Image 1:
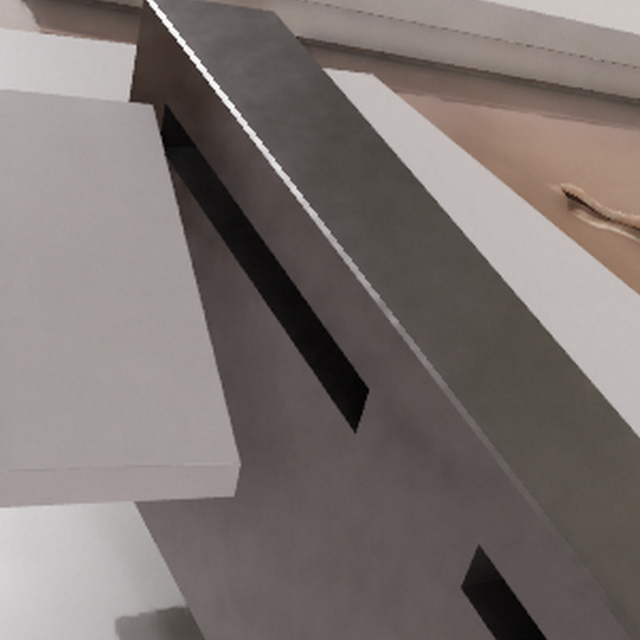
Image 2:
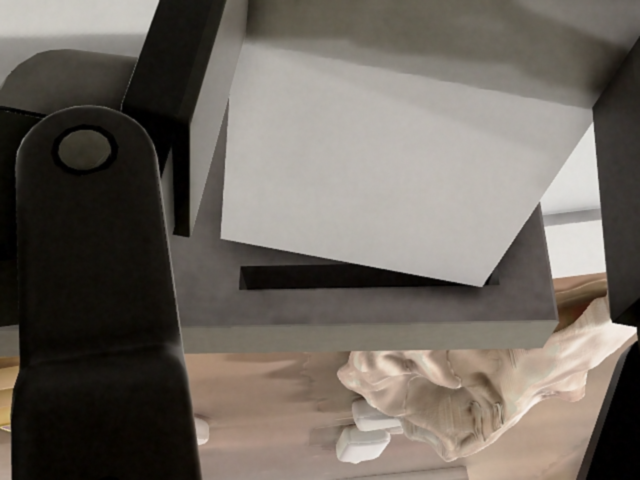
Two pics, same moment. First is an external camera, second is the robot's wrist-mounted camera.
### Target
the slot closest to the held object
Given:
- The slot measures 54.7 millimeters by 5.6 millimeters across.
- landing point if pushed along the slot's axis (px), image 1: (260, 281)
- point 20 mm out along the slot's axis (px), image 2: (369, 230)
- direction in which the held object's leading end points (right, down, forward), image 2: [-0.14, 0.53, 0.84]
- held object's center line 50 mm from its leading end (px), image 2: (414, 80)
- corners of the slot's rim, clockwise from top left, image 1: (165, 102), (369, 389), (355, 434), (158, 145)
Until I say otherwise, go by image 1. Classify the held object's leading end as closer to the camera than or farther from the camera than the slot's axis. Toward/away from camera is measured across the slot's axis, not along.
closer
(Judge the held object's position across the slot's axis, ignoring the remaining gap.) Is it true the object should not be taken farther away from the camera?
No
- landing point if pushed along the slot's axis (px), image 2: (353, 269)
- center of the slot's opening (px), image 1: (252, 253)
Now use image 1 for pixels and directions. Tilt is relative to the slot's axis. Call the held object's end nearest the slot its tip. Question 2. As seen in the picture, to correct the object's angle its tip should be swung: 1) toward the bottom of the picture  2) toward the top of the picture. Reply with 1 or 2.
2
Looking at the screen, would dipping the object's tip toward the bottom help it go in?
No
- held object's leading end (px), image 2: (353, 253)
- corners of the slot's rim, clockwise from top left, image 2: (240, 266), (496, 261), (499, 285), (238, 289)
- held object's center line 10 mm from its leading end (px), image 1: (82, 277)
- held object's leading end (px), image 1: (189, 281)
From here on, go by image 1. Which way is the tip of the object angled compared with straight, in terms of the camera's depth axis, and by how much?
Toward the camera, 11°
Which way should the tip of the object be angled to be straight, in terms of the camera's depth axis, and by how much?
Away from the camera, 11°
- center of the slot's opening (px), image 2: (368, 275)
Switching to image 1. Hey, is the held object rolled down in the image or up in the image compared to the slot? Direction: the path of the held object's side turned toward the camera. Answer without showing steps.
down
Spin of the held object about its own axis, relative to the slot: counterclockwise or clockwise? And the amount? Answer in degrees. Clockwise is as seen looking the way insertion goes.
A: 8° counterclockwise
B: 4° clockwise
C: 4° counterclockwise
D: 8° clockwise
D
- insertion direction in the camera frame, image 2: [0.04, 0.47, 0.88]
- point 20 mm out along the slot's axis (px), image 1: (53, 251)
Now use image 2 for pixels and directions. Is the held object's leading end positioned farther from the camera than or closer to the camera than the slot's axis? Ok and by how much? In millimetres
farther, 1.4 mm
